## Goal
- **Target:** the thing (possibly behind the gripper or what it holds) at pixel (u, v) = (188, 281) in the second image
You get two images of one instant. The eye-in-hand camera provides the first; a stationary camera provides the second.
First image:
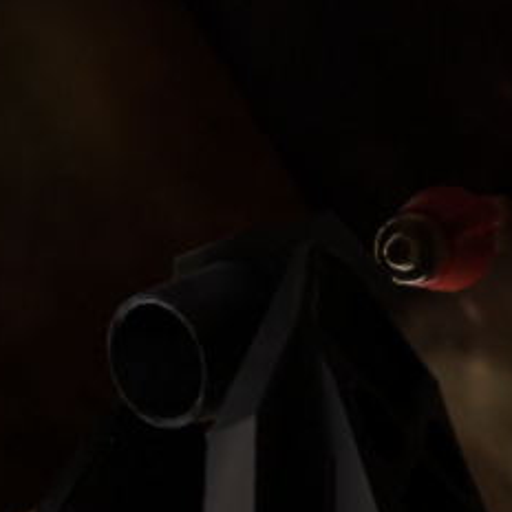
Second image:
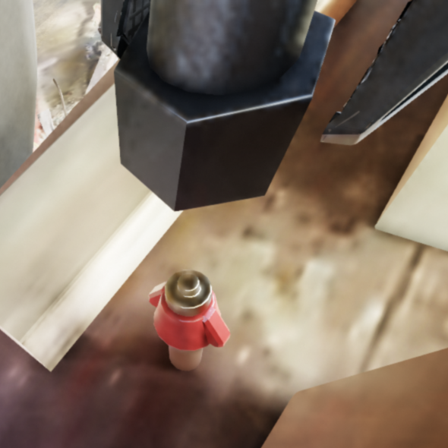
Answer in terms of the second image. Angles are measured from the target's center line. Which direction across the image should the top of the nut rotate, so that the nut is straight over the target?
Left
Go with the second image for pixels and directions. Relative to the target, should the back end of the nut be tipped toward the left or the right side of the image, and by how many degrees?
Toward the left side, 6 degrees
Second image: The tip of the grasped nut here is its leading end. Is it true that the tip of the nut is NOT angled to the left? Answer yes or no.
no
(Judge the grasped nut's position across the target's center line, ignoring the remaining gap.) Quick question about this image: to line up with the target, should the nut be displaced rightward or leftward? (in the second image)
It should be displaced leftward.
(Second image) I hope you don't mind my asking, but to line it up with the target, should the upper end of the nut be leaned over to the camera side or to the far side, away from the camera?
Far side
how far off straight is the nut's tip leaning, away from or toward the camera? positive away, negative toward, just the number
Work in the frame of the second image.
+5°
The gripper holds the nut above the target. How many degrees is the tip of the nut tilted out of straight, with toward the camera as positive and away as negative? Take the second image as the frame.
-5°
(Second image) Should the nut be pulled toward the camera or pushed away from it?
pulled
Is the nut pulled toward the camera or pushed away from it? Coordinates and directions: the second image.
pushed
